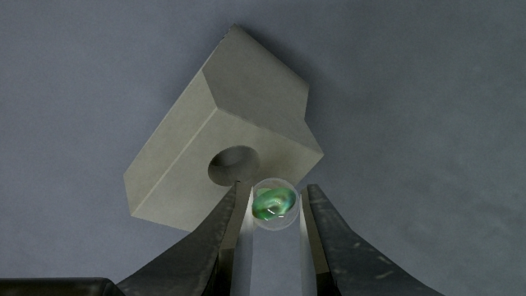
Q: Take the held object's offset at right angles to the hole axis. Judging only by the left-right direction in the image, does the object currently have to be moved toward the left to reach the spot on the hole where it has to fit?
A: Yes
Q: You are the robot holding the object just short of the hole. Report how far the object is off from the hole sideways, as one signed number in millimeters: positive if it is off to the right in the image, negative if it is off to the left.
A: +6 mm
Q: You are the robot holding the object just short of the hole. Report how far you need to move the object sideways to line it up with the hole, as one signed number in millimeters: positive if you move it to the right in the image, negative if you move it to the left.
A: -6 mm
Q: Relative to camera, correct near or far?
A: Near
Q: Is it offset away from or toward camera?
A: Away
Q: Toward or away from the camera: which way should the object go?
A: Toward the camera
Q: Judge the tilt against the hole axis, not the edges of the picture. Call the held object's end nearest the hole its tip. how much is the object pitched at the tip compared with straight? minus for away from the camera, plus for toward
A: +3.6°
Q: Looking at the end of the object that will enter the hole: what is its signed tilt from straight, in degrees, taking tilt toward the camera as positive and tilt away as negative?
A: 3.6°
